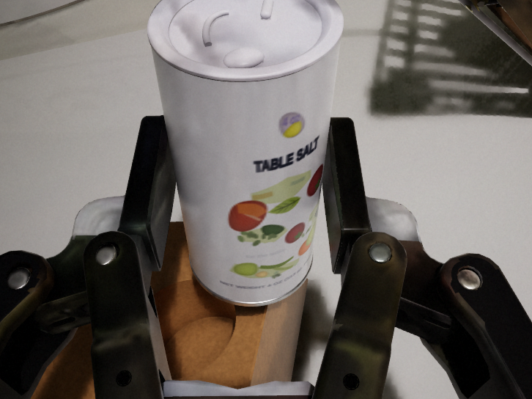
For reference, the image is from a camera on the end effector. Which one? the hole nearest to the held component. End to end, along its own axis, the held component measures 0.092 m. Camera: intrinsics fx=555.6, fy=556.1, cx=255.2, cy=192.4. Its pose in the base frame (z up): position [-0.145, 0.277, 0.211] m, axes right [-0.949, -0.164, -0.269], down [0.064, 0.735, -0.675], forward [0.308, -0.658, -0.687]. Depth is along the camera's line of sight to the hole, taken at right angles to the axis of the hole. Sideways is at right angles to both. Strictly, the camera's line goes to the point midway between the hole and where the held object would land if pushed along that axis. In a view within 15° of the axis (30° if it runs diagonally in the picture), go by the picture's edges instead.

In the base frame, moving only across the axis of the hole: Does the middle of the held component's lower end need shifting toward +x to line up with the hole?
yes

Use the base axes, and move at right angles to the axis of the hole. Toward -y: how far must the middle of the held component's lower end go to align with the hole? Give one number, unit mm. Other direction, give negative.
-12.5

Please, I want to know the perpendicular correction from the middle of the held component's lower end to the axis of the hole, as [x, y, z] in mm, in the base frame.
[33.3, 12.5, 0.0]

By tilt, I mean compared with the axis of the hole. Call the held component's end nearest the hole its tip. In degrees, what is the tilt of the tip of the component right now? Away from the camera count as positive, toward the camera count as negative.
+11.0°

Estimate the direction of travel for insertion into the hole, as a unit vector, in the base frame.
[0.00, 0.00, -1.00]

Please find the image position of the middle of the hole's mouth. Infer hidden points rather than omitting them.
(181, 326)

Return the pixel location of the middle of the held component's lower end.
(251, 253)

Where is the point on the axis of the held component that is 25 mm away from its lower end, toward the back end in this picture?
(249, 207)

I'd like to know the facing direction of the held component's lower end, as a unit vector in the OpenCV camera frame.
[0.01, 0.64, 0.77]

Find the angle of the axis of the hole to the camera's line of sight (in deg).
38.4°

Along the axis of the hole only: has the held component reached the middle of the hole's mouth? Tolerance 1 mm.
no

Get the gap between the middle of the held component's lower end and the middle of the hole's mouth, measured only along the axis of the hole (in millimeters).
26.9 mm

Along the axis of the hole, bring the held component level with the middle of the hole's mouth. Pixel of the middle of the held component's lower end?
(270, 297)

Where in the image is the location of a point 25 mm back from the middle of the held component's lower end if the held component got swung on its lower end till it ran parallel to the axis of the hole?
(228, 205)
